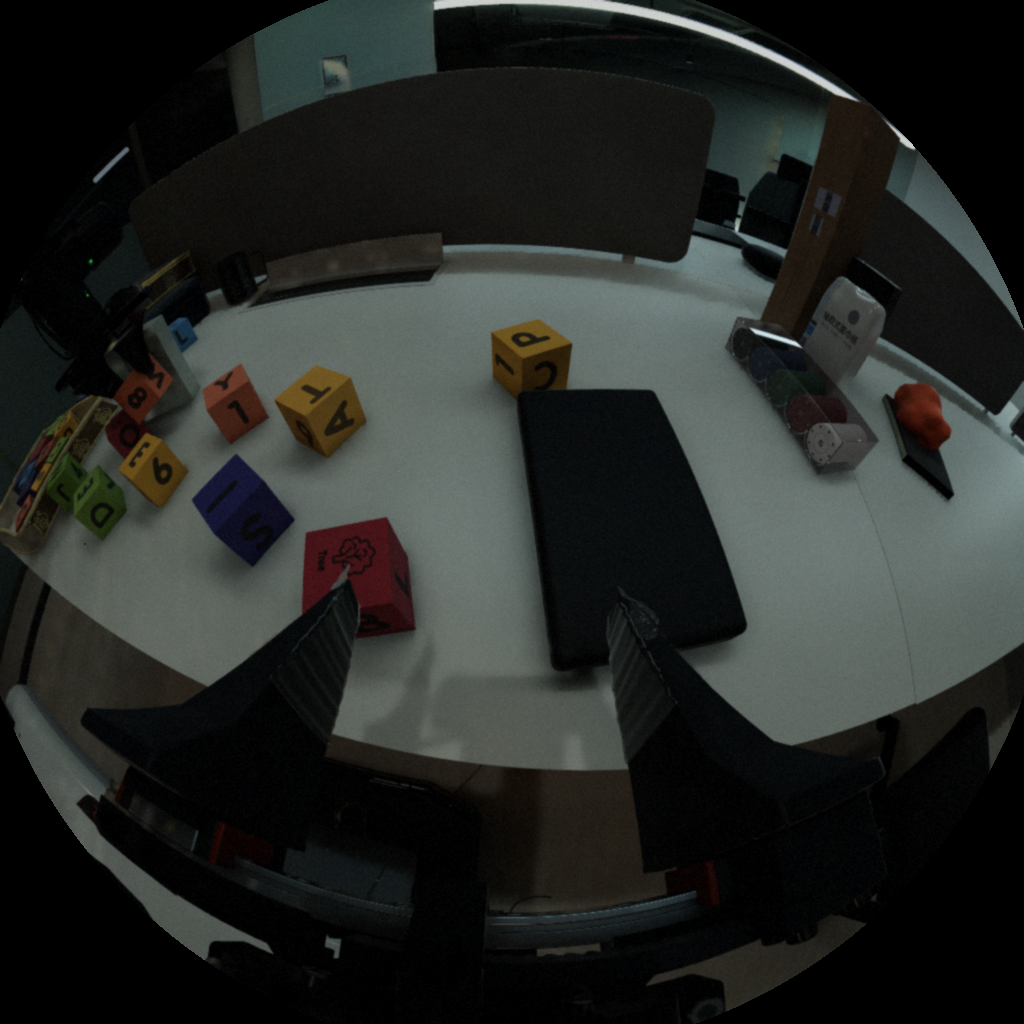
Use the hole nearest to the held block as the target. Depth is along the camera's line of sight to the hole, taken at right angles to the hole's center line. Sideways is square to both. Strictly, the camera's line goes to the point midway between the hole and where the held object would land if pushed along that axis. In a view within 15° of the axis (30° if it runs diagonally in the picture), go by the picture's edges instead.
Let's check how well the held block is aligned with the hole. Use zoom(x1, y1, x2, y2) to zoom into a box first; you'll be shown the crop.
zoom(100, 320, 230, 450)
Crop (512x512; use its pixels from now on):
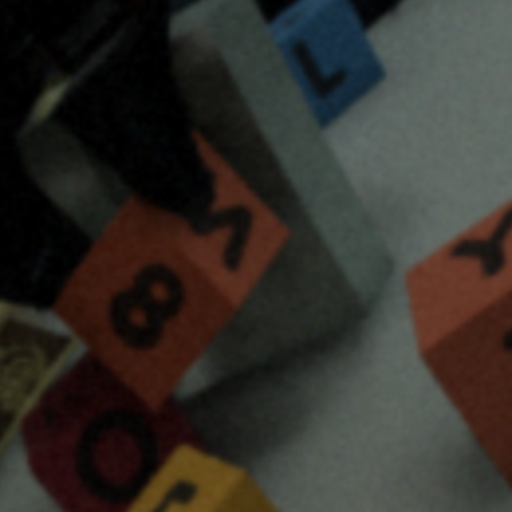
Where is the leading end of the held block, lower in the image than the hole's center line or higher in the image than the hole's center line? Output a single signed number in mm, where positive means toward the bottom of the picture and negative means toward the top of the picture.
22.2
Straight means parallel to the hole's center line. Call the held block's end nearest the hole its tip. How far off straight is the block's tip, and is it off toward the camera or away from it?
11°, away from the camera
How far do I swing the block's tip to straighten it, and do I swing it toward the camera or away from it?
11°, toward the camera
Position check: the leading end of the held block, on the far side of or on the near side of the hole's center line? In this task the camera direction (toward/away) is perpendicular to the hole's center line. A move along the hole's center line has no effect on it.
Near side
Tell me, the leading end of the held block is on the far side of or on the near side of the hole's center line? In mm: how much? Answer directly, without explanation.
Near side, 8.6 mm
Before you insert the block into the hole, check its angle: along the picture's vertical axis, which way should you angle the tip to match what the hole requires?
Up
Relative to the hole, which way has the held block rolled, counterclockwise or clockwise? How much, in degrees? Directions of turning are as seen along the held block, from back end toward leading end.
Counterclockwise, 19°
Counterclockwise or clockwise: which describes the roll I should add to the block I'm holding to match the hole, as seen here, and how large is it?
Clockwise, 19°.
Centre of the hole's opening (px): (162, 179)
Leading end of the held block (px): (200, 232)
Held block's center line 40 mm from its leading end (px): (152, 293)
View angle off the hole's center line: 44°
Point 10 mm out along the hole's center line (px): (149, 197)
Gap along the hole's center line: 16.4 mm
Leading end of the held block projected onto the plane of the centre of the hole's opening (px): (220, 201)
